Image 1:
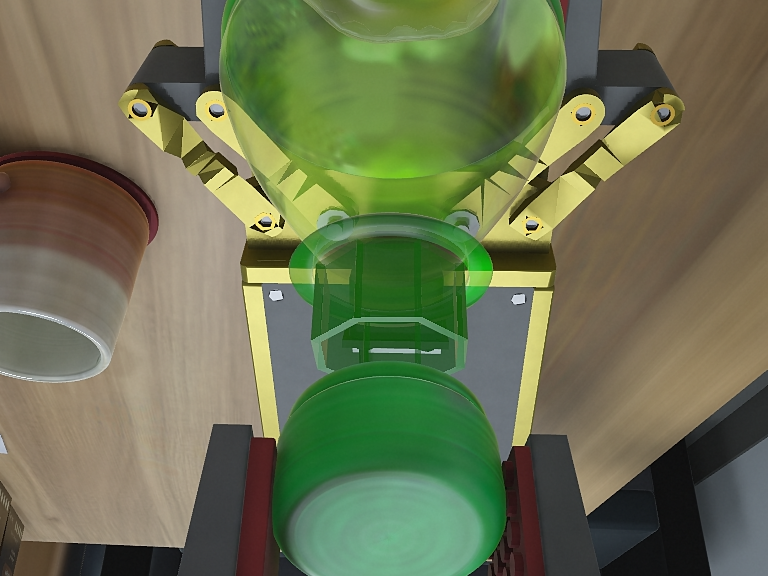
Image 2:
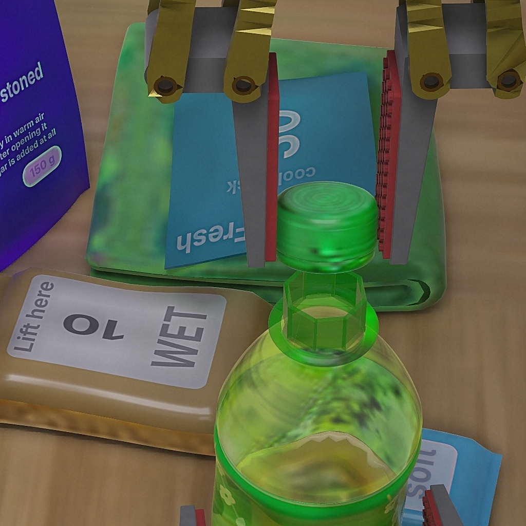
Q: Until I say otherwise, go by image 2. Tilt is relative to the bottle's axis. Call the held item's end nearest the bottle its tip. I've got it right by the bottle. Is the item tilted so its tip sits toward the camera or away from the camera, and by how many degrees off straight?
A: Tip toward the camera, 21°

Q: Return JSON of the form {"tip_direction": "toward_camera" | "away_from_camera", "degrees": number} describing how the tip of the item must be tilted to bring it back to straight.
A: {"tip_direction": "away_from_camera", "degrees": 21}

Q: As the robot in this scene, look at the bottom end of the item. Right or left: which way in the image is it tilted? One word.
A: right

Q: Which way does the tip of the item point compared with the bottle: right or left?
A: Right

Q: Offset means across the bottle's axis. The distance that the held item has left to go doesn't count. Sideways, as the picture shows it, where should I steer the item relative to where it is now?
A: Further right

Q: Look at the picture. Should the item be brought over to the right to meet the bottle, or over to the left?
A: right

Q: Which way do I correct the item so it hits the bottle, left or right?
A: right

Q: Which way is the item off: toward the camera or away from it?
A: Away from the camera, 2.2 mm.

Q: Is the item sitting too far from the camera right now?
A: Yes

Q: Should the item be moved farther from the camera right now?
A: No
